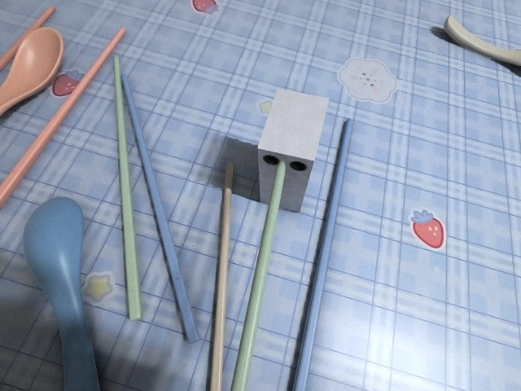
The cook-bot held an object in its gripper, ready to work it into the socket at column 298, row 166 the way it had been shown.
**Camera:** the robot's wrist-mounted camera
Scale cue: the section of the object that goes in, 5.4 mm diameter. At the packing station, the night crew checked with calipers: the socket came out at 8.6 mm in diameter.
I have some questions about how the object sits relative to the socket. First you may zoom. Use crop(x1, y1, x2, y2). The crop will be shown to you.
crop(220, 120, 320, 220)
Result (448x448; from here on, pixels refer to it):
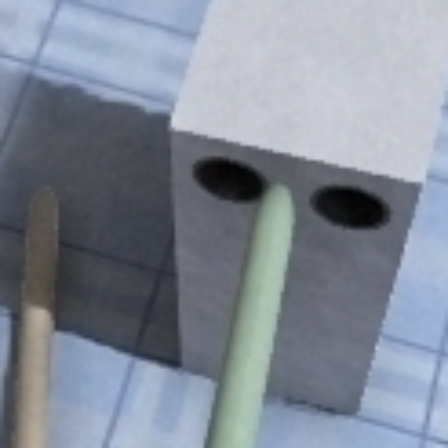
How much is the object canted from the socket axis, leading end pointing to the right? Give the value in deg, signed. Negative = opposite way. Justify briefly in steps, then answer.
Leading end at x=279, y=184
20 mm back along its center line: x=251, y=329
If it were straight, that would be at x=238, y=327
The difference has a component of 13.3 px to the right
At about 8.63 px/mm, that's 13.3 / 8.63 = 1.5 mm
Its back end leans asin(1.5 / 20) = 4° that way, so its leading end points to the left
Answer: -4
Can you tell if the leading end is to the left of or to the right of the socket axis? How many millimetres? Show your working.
Leading end at x=279, y=184, socket at x=350, y=207
Gap along the axis ≈ 1.5 mm
Pushed straight in, it lands at x=282, y=174
Its miss has a component of 74.3 px to the left
Scale that way ≈ 8.1 px/mm
Offset = 74.3 / 8.1 = 9.2 mm
Answer: 9.2 mm left
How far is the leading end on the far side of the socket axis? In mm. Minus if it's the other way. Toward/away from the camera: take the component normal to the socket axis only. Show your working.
Leading end at x=279, y=184, socket at x=350, y=207
Gap along the axis ≈ 1.5 mm
Pushed straight in, it lands at x=282, y=174
Its miss has a component of 15.1 px nearer to the camera
Scale that way ≈ 4.27 px/mm
Offset = 15.1 / 4.27 = 3.5 mm
Answer: -3.5
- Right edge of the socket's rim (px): x=384, y=216
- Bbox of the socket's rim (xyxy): [316, 188, 384, 226]
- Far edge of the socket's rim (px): x=344, y=224
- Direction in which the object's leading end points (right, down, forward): [0.19, -0.89, 0.42]
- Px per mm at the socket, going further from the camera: 4.2
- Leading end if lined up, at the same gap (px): x=347, y=218
